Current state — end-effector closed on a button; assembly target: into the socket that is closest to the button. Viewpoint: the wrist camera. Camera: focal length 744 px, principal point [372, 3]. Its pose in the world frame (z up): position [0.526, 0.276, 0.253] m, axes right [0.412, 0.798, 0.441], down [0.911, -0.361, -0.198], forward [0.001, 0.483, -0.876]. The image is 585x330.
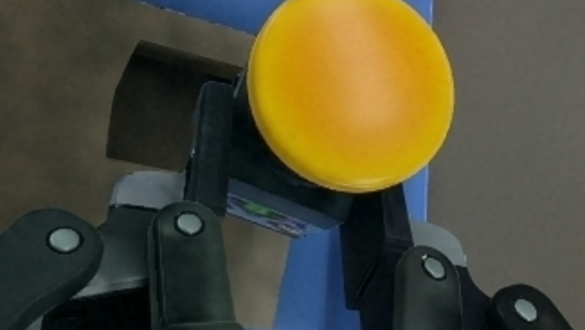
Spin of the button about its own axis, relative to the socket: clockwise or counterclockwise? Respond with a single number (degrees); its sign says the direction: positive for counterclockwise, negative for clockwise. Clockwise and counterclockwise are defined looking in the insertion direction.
-10

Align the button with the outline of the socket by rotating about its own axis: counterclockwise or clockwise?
counterclockwise

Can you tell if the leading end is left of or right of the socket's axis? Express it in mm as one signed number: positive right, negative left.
+15.0

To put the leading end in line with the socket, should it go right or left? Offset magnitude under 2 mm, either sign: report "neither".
left

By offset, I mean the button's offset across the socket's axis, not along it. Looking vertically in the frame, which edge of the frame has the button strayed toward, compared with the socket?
The bottom edge

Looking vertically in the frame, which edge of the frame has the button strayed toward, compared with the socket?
The bottom edge

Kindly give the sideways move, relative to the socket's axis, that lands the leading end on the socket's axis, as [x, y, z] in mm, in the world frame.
[-21.0, -6.0, 0.0]

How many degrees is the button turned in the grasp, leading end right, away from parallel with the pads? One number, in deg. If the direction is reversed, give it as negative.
+1

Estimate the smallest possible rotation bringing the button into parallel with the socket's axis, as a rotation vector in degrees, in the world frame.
[0, 12, 0]

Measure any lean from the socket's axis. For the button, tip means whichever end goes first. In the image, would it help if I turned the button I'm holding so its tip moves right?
No

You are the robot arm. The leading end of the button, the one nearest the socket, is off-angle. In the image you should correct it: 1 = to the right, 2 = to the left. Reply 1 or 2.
2

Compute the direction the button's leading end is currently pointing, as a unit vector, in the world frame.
[0.21, -0.01, -0.98]

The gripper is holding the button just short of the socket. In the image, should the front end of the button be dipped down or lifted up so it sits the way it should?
up

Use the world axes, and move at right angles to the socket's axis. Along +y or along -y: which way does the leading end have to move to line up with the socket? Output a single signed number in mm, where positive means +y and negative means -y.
-6.0

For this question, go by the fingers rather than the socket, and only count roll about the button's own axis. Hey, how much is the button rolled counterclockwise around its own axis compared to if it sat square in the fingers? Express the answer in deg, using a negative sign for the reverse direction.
-10

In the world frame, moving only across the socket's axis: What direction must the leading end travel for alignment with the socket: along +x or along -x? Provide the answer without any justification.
-x

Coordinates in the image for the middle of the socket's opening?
[184, 111]

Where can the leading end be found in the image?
[261, 167]

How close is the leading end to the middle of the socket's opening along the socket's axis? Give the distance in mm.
Hard to tell when looking along the axis: about 15 to 38 mm. A look from the side would settle it.

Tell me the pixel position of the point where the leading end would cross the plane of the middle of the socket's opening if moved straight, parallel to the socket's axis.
[233, 168]
